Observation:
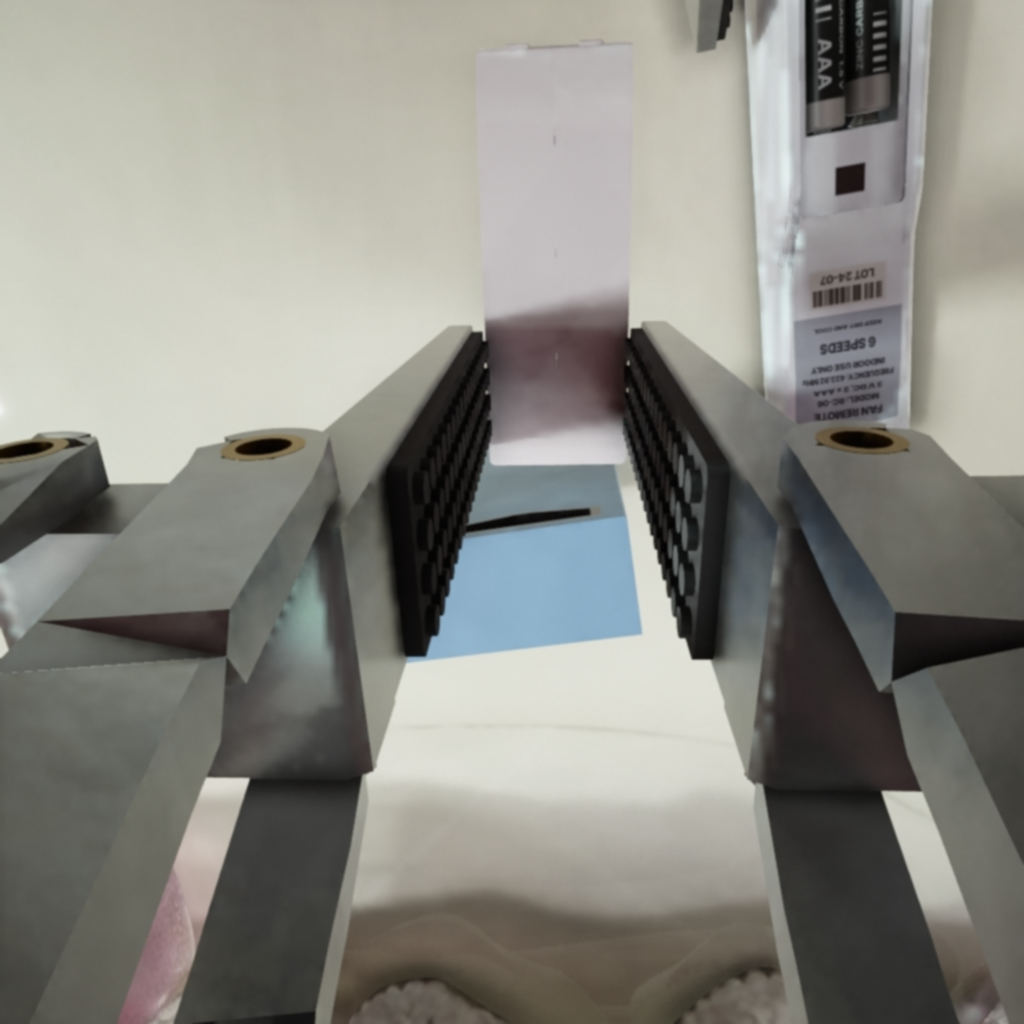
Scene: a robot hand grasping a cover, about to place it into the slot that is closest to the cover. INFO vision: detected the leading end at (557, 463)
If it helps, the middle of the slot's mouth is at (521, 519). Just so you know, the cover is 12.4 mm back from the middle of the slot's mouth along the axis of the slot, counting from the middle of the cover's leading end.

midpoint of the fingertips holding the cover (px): (556, 386)
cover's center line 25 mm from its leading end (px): (556, 327)
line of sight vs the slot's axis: 69.0°
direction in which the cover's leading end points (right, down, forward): [0.03, 0.96, 0.29]
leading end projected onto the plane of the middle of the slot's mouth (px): (567, 523)
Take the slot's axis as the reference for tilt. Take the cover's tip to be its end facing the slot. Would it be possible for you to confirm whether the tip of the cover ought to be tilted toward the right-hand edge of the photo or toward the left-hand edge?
It ought to be tilted toward the right-hand edge.
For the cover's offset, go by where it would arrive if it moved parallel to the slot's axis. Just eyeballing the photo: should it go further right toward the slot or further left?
It should go further left.
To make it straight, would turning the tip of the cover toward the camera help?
No
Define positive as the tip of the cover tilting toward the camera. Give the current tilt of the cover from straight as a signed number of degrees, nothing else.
3.5
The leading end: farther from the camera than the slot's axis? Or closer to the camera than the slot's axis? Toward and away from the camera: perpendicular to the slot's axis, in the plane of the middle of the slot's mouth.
closer
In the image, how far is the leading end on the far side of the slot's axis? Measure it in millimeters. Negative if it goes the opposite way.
-7
